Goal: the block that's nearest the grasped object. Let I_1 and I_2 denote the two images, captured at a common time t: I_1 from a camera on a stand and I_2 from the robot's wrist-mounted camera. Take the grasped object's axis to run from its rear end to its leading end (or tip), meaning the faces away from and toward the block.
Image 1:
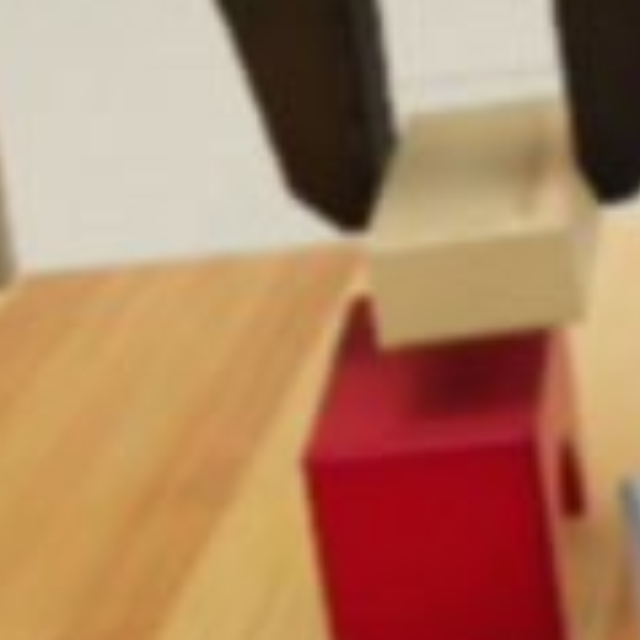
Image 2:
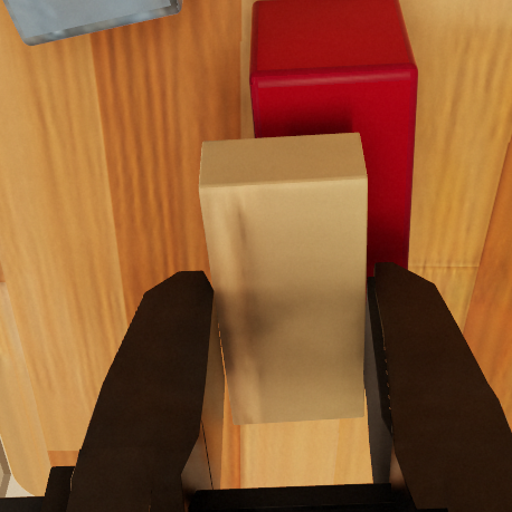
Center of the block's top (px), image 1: (435, 358)
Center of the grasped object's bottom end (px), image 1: (499, 260)
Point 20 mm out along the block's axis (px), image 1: (413, 208)
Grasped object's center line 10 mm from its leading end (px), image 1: (487, 186)
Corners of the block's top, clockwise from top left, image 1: (345, 293), (561, 269), (537, 430), (296, 456)
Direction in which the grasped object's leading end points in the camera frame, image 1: [0.16, 0.96, 0.23]
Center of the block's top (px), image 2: (336, 211)
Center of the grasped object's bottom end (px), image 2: (289, 268)
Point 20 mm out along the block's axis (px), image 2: (343, 285)
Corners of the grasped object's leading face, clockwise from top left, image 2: (202, 138), (359, 129), (357, 369), (234, 376)
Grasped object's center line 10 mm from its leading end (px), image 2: (291, 307)
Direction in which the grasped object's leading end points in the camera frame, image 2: [-0.04, -0.63, 0.77]
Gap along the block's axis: 10.6 mm
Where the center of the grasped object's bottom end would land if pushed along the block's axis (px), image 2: (288, 230)
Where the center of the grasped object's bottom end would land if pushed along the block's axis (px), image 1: (510, 339)

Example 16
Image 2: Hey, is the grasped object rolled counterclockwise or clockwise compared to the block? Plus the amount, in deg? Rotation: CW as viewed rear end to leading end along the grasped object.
Clockwise, 0.2°

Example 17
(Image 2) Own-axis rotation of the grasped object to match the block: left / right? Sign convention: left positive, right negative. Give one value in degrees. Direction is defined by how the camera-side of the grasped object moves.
0.2

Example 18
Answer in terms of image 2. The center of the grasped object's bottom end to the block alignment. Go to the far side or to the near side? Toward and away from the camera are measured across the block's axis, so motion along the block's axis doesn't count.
Near side

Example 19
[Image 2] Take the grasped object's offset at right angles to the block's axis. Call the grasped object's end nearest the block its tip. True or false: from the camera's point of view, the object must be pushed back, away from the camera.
False

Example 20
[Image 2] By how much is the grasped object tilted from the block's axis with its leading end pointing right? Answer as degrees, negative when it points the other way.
-0.9

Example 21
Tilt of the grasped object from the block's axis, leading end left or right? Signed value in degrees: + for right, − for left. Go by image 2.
-0.9

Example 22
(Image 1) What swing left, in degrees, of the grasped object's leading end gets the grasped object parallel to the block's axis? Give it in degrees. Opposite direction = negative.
0.9
